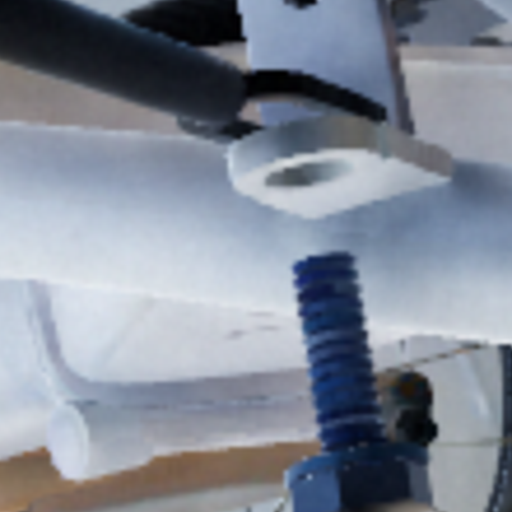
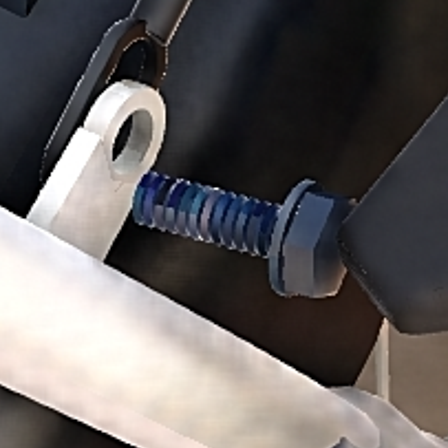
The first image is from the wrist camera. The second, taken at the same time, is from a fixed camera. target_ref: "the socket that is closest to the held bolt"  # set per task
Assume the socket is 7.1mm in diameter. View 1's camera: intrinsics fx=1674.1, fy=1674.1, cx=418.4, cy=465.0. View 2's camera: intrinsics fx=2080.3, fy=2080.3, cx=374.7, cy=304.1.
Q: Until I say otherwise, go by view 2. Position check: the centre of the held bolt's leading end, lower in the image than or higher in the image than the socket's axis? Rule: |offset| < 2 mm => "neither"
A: lower
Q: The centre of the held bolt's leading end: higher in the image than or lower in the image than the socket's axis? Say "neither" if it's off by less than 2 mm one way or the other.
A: lower
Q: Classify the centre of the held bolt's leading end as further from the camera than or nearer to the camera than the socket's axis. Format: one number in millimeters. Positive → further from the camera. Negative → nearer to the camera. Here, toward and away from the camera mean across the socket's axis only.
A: -4.0
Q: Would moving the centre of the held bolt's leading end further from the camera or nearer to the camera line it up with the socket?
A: further
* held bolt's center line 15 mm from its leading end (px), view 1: (352, 438)
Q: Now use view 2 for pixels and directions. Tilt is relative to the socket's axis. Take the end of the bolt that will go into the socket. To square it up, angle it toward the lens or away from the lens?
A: Away from the lens
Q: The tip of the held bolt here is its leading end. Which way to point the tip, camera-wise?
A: Away from the camera.
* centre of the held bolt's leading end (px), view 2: (145, 197)
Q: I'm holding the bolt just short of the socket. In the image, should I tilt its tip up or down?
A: Up
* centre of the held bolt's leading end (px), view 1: (323, 265)
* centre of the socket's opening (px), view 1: (308, 174)
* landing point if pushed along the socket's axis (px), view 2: (98, 179)
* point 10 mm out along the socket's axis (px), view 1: (330, 296)
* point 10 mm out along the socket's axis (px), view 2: (211, 171)
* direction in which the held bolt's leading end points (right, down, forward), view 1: [-0.17, -0.96, 0.20]
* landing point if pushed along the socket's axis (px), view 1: (310, 194)
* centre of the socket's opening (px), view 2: (133, 141)
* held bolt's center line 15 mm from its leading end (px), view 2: (275, 232)
